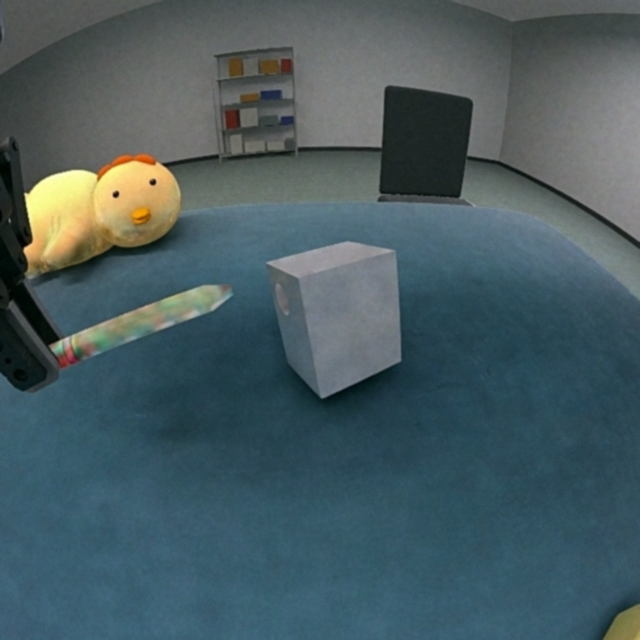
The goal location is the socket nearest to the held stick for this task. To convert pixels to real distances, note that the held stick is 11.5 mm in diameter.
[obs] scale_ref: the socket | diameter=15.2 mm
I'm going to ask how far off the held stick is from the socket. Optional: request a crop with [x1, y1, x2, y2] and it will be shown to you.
[160, 190, 350, 380]
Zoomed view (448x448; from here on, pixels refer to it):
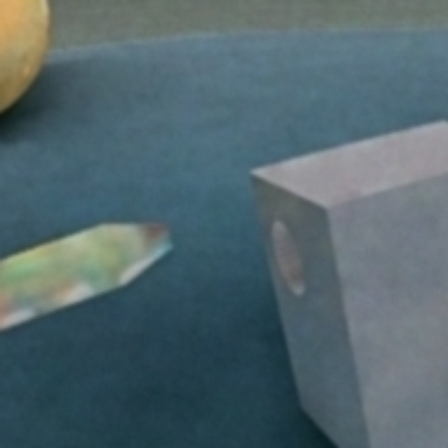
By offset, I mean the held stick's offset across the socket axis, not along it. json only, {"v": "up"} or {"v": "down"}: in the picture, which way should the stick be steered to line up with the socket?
{"v": "down"}
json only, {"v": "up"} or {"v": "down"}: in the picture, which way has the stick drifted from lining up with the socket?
{"v": "up"}
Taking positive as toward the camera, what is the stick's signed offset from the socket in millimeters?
+2.5 mm
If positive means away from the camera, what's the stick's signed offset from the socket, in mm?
-2.5 mm
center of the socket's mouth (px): (287, 258)
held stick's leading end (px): (170, 235)
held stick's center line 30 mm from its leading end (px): (15, 290)
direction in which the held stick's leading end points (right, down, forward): [0.87, -0.33, 0.36]
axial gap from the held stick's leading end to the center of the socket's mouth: 21.1 mm
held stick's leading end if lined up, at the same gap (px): (185, 291)
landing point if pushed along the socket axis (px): (275, 203)
